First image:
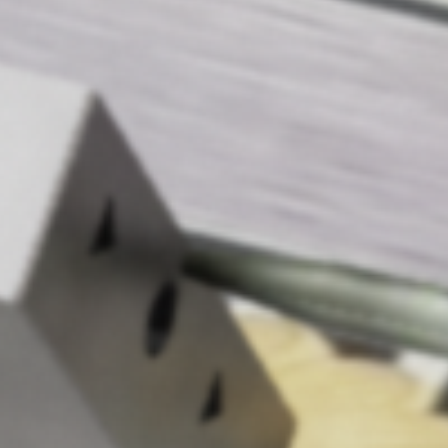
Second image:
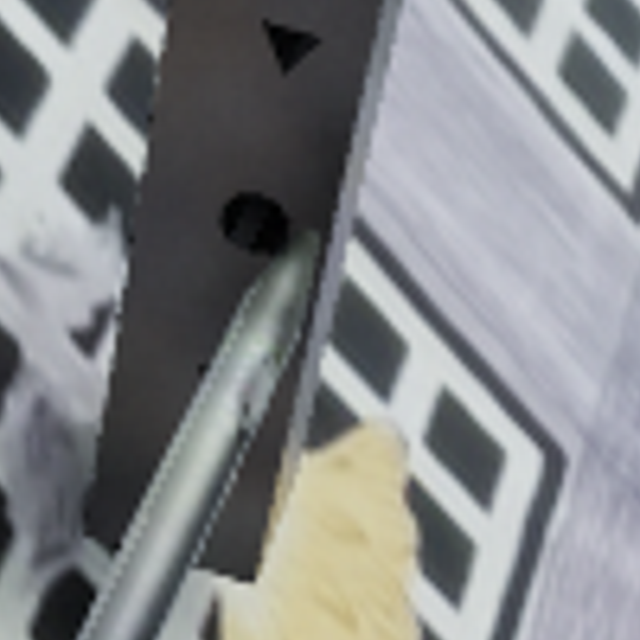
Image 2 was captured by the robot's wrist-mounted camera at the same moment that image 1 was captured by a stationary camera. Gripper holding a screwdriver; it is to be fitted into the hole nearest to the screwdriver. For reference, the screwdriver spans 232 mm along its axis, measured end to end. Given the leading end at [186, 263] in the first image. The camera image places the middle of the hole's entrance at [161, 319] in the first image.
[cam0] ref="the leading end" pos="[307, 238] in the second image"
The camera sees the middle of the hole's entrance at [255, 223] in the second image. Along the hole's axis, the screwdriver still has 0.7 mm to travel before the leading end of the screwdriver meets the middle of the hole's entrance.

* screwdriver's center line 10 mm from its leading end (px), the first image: [285, 286]
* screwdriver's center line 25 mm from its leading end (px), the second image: [244, 364]
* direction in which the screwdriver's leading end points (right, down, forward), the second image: [0.30, -0.59, 0.75]
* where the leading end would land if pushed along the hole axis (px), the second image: [309, 234]
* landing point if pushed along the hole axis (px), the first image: [180, 261]
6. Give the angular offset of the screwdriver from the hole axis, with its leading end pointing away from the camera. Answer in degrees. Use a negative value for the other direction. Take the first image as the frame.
6.6
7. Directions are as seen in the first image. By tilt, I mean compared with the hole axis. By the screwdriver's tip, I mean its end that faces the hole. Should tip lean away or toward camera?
toward
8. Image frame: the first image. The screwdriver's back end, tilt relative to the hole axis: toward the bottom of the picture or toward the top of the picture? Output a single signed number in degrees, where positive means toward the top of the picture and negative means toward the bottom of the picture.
0.3
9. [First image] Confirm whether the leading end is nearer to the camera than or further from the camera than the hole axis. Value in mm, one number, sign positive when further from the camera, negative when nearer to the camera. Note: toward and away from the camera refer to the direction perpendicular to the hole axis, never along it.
1.2
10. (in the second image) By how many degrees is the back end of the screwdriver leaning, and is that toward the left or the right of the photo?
2.6°, toward the left.
